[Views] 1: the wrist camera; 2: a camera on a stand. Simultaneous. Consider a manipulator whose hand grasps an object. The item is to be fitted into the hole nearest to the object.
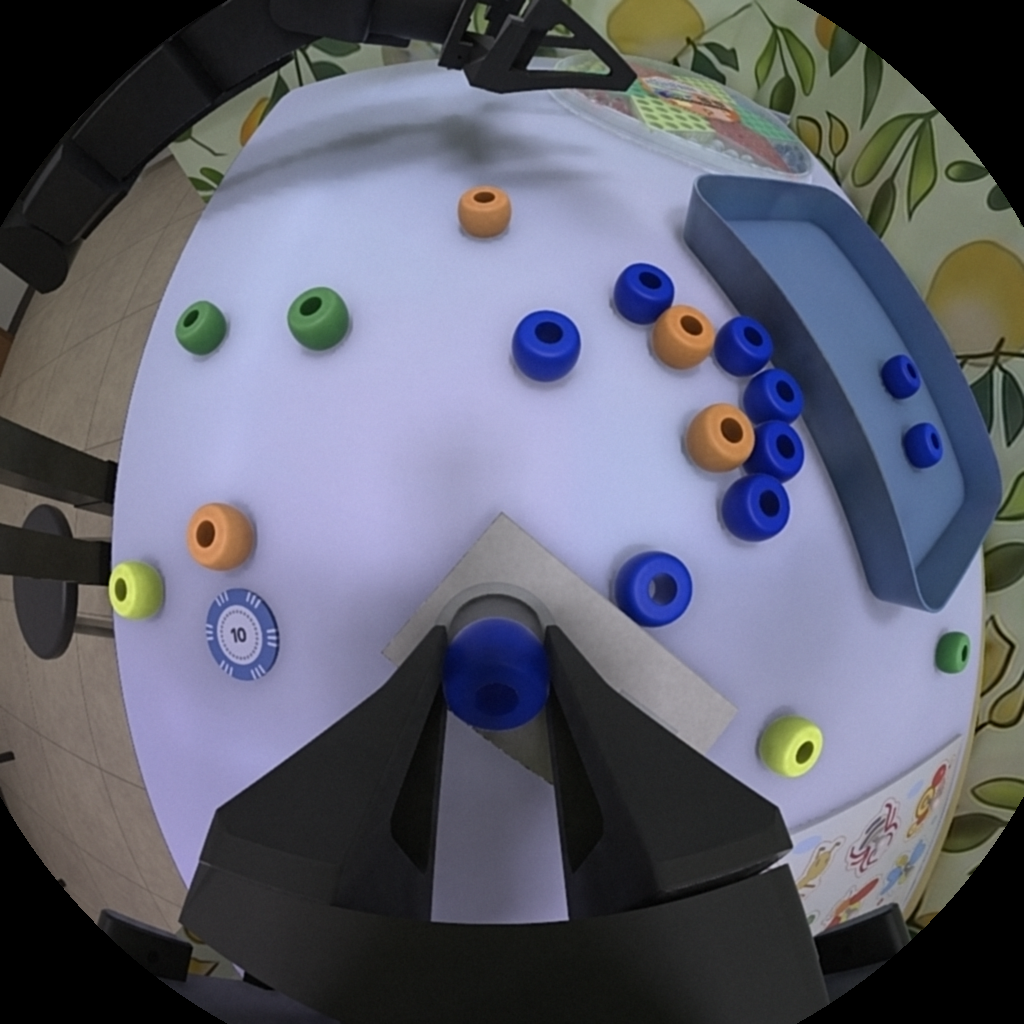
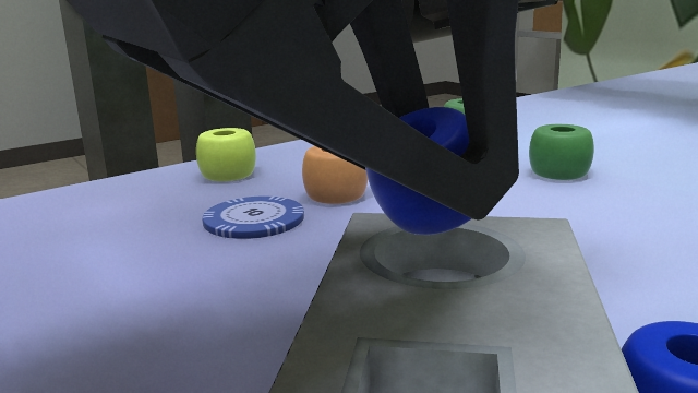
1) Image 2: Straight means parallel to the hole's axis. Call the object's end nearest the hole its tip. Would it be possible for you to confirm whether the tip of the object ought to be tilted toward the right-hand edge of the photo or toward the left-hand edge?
It ought to be tilted toward the left-hand edge.
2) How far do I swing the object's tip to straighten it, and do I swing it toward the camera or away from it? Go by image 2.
16°, toward the camera
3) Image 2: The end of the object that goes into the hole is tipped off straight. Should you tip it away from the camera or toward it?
toward
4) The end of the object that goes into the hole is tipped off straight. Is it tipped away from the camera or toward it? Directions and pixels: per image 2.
away
